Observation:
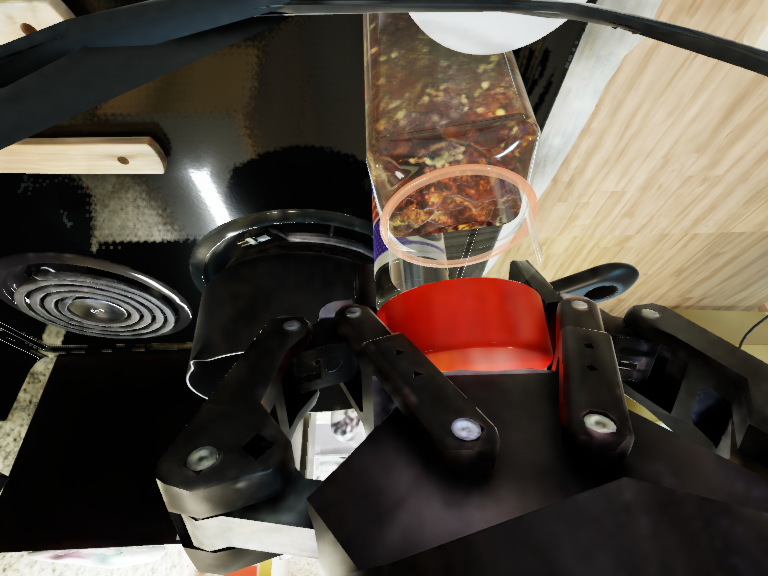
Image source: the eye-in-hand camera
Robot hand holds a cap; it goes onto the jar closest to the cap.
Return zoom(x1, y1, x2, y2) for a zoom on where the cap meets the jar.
zoom(320, 100, 620, 400)
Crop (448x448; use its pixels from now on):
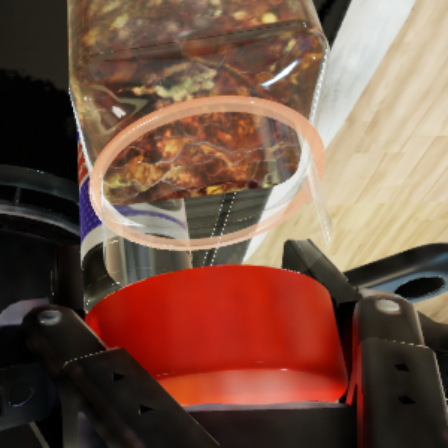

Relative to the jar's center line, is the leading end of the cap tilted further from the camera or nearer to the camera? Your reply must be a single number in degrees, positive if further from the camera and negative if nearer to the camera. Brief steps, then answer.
If it were straight, the cap would be seen about 65° from end-on
It's seen about 68° from end-on
Its back end leans 68 - 65 = 3° further from the camera, so its leading end points nearer to the camera
So: -3

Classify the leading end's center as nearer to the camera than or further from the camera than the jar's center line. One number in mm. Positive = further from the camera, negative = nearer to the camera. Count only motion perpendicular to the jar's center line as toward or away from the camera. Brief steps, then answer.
Leading end at [203, 320], jar at [205, 189]
Gap along the axis ≈ 29.6 mm
Pushed straight on, it lands at [189, 216]
Its miss has a component of 24.1 px further from the camera
Scale that way ≈ 2.39 px/mm
Offset = 24.1 / 2.39 = 10.1 mm
So: 10.1

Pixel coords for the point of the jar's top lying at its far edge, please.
[212, 250]

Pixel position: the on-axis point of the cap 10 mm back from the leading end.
[209, 362]

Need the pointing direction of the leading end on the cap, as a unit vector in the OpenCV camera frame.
[-0.04, -0.89, 0.44]

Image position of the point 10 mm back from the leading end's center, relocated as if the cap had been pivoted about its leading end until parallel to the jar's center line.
[209, 361]
